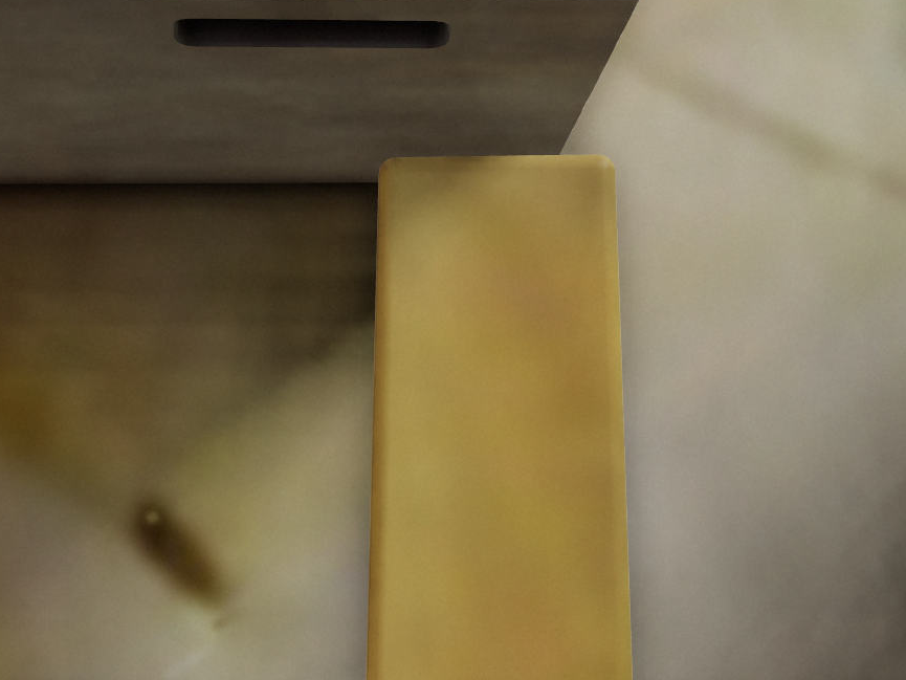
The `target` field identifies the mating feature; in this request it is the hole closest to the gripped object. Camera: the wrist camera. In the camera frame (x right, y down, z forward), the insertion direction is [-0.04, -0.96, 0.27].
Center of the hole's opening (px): (313,33)
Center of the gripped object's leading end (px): (496,156)
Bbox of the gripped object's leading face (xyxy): [378, 147, 617, 163]
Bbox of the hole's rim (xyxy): [169, 18, 453, 48]
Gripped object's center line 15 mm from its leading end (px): (498,421)
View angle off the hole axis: 69°
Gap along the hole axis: 0.0053 m
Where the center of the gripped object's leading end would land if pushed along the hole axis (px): (493,68)
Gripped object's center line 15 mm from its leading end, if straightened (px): (506,419)
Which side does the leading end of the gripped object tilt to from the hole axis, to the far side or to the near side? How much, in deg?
3° to the near side
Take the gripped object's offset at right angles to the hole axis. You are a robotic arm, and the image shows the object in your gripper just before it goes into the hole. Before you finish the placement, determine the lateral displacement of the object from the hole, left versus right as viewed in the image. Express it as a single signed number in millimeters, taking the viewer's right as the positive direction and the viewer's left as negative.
+10.0 mm
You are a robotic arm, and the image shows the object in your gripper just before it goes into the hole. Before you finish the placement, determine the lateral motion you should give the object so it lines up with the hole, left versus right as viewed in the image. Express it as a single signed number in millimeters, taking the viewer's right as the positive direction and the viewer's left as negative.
-10.0 mm
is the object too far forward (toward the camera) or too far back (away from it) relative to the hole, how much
too far back, 6.0 mm
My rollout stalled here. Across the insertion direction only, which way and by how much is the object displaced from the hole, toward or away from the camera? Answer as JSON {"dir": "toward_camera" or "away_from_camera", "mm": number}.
{"dir": "away_from_camera", "mm": 6.0}
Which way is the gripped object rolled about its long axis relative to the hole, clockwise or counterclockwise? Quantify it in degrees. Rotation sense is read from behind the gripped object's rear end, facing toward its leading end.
3° counterclockwise
